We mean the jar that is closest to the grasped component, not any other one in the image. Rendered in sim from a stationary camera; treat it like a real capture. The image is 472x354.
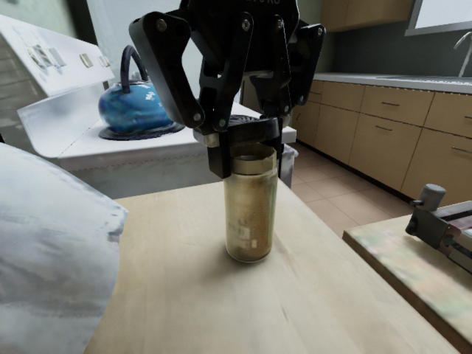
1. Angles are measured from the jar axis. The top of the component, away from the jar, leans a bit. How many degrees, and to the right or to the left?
10° to the left
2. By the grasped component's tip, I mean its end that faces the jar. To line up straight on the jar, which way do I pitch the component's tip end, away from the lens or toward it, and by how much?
Away from the lens, 11°
